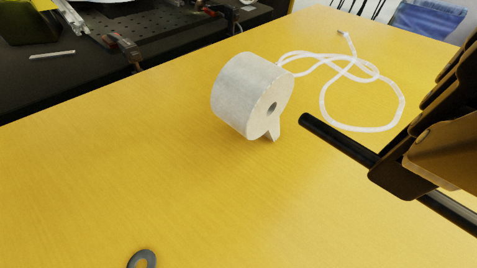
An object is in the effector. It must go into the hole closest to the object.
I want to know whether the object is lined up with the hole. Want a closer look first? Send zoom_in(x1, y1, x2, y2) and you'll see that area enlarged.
zoom_in(240, 50, 340, 150)
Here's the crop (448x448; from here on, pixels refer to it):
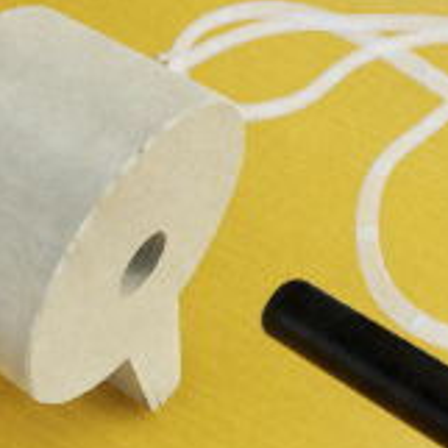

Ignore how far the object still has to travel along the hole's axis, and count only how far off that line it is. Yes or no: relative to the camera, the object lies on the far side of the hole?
No

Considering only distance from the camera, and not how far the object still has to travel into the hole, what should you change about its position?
Move it farther from the camera

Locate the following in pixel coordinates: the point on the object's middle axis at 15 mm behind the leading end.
[360, 354]

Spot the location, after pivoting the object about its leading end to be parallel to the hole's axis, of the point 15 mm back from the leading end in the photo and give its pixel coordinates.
[361, 353]

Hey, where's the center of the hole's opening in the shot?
[142, 264]

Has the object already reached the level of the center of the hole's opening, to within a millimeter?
no

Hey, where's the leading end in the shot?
[271, 299]

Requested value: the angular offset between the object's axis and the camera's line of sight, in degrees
79

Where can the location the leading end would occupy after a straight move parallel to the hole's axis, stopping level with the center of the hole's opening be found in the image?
[152, 227]

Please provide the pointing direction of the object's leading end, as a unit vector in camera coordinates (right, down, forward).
[-0.72, -0.57, 0.40]

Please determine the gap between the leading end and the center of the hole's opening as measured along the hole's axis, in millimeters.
22.6

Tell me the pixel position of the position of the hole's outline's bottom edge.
[122, 297]

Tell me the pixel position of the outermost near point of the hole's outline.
[131, 258]
